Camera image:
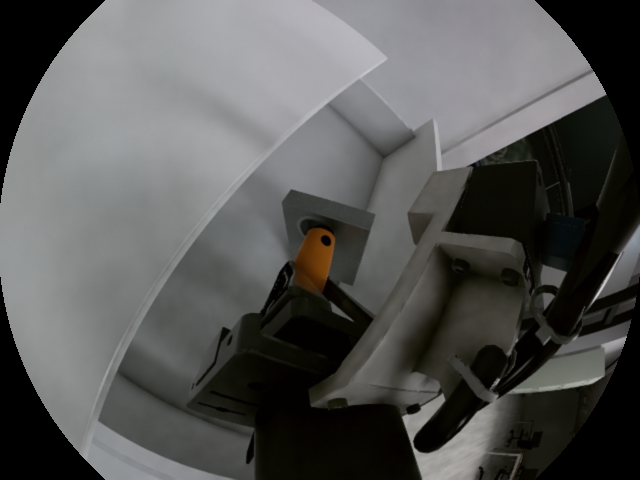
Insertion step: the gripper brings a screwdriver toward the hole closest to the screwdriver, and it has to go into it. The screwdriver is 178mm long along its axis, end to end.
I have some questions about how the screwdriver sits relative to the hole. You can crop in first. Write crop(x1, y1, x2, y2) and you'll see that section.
crop(260, 190, 370, 300)
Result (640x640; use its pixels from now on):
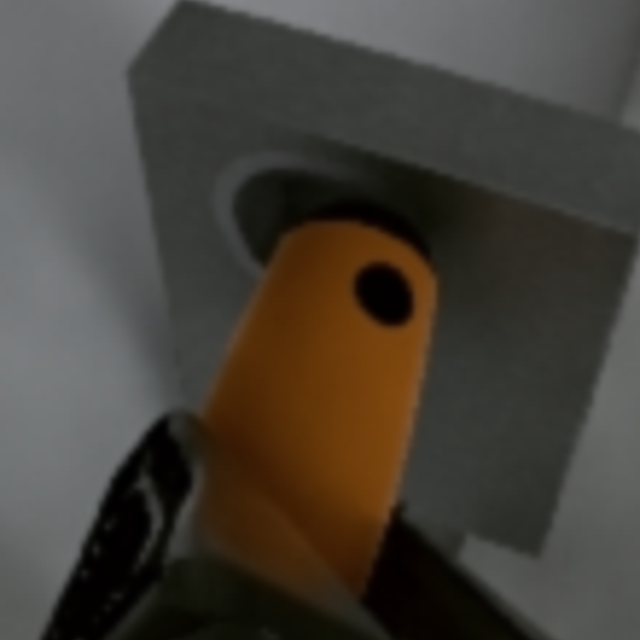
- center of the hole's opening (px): (323, 240)
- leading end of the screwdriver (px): (367, 238)
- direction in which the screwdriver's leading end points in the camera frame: [0.26, -0.79, 0.56]
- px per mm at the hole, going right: 6.9
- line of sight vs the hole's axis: 56°
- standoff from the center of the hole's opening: 1.6 mm
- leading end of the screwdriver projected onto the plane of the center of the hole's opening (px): (371, 230)
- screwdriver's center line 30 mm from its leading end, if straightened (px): (278, 412)

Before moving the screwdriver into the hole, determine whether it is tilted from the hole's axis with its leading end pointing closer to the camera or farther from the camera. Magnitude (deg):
farther, 2°

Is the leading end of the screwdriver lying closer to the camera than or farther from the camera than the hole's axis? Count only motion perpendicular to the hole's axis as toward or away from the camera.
closer

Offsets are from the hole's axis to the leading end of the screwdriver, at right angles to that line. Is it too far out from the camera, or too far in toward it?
Too far in toward the camera, 7.7 mm.

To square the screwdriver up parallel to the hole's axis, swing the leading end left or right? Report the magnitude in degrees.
right, 7°

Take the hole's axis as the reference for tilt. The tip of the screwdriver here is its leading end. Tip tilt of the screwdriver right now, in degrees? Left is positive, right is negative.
+7°

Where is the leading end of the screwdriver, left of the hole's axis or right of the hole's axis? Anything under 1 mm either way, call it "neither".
right
